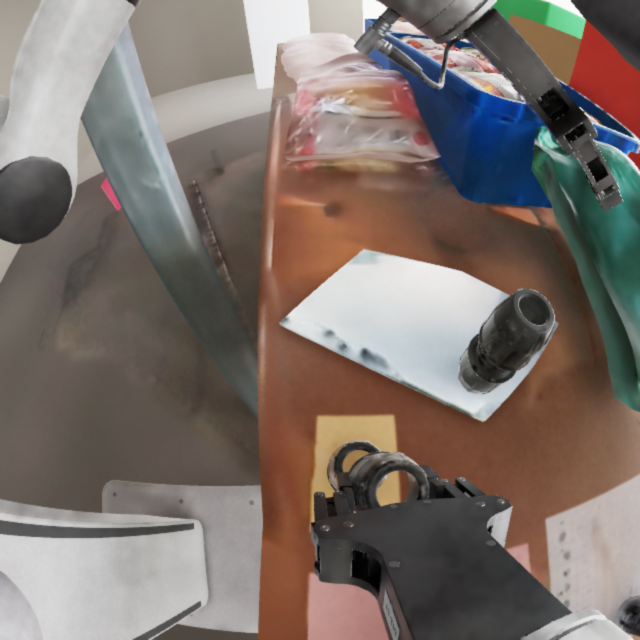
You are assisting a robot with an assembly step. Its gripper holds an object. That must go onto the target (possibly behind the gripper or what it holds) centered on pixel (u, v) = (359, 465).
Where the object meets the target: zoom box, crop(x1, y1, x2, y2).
crop(310, 410, 460, 560)
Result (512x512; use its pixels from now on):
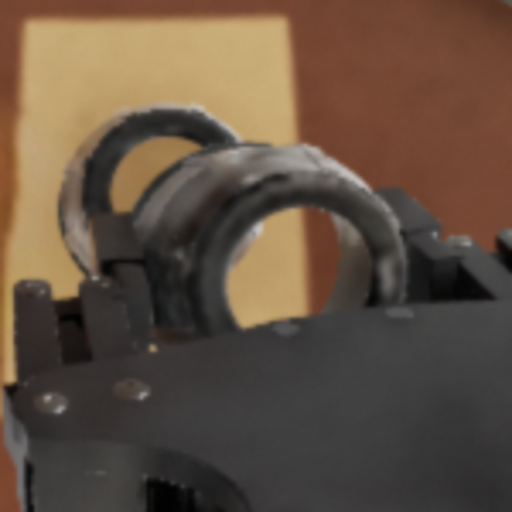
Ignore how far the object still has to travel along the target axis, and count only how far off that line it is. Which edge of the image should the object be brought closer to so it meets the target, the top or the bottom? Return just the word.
top
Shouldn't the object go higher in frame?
Yes
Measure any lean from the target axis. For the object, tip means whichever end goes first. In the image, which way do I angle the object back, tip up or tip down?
Tip down
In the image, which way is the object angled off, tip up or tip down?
Tip up
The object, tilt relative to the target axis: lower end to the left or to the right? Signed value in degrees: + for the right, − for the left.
-4.6
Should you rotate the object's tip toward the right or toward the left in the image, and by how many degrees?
Toward the right, 4.6°
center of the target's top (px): [168, 190]
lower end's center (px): [239, 259]
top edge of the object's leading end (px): [237, 141]
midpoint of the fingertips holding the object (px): [253, 253]
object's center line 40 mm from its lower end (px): [293, 277]
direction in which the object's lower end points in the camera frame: [-0.03, 0.43, 0.90]
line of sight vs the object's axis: 13.0°
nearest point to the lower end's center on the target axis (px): [171, 187]
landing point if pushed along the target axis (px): [235, 260]
